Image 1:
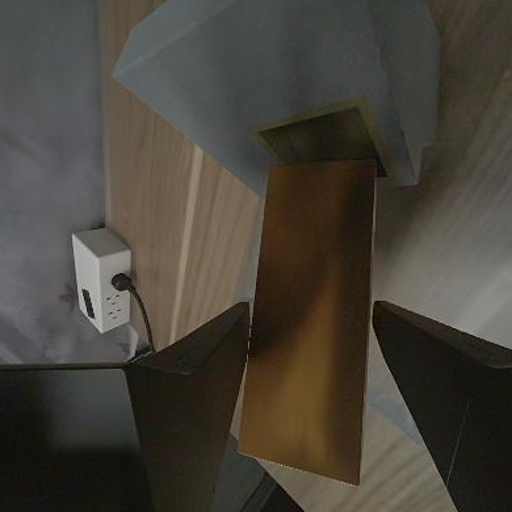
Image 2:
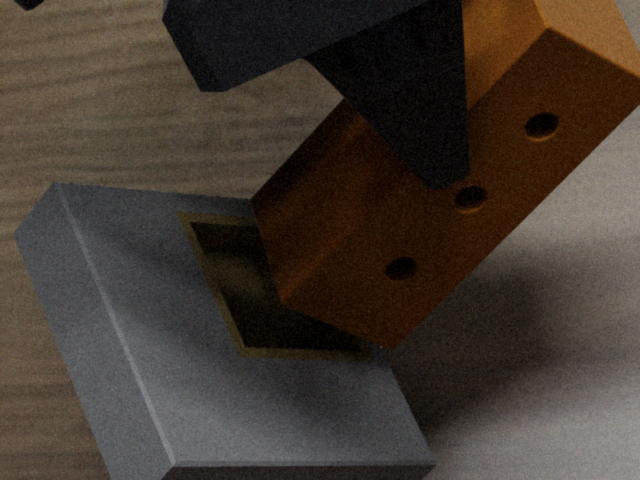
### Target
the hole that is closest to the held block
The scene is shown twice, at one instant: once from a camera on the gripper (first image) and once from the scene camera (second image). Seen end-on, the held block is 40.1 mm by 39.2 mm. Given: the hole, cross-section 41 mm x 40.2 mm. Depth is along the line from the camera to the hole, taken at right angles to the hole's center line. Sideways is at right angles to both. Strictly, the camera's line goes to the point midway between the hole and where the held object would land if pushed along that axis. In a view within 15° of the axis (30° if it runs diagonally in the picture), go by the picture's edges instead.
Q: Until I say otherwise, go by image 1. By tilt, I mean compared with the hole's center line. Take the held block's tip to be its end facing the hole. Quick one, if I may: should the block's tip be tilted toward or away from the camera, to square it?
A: Away
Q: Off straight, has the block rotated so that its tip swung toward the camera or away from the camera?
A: Toward the camera
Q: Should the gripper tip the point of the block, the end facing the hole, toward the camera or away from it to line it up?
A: Away from it
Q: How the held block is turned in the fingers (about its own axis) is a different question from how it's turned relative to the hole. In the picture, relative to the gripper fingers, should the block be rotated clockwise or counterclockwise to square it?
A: It should be rotated clockwise.
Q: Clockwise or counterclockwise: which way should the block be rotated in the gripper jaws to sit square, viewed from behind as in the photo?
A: Clockwise
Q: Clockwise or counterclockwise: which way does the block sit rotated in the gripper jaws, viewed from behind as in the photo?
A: Counterclockwise
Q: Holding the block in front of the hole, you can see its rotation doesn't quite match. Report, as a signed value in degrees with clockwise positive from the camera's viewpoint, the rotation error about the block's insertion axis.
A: +15 degrees
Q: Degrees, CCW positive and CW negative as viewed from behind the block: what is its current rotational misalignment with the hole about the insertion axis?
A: -15°
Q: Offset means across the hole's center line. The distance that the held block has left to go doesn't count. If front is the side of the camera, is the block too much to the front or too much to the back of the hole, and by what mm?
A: Too much to the back, 8.9 mm.
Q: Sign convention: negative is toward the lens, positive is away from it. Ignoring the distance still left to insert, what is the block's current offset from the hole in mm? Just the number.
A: 8.9
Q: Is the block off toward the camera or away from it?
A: away
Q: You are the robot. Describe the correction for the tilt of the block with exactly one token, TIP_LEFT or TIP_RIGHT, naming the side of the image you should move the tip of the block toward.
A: TIP_RIGHT
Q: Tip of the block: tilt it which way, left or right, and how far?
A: 7° to the right
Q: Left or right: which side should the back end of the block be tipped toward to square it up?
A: Left
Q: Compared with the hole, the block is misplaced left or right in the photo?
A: Right
